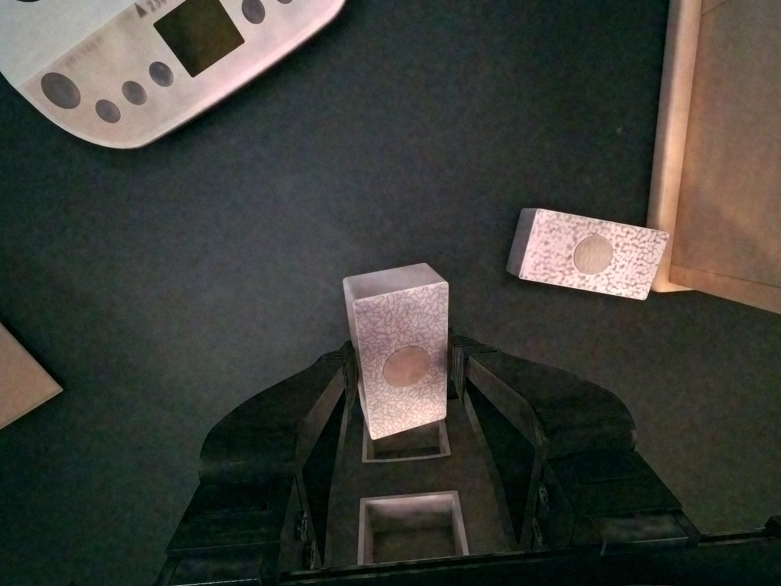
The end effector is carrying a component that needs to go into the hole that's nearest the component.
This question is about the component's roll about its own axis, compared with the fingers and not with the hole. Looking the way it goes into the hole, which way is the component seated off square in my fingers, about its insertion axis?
Counterclockwise
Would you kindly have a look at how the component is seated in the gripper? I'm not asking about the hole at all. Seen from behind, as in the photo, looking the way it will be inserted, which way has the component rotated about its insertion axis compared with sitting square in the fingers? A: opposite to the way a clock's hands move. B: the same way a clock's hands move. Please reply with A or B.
A
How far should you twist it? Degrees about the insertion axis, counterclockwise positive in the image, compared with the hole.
-16
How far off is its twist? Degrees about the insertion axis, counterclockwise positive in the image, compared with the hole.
+16
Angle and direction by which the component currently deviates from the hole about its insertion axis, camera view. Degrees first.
16° counterclockwise
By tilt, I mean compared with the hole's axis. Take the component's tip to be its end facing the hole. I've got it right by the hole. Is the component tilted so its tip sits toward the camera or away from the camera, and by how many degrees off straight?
Tip toward the camera, 7°
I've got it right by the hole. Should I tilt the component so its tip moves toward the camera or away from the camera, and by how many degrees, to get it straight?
Tip away from the camera, 7°
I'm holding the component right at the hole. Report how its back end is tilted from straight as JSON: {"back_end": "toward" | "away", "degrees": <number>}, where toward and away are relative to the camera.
{"back_end": "away", "degrees": 7}
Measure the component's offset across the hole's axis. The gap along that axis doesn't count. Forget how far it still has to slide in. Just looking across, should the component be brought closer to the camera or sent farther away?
closer
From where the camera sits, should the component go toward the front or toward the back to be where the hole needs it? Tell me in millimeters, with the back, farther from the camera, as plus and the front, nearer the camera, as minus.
-0.9 mm
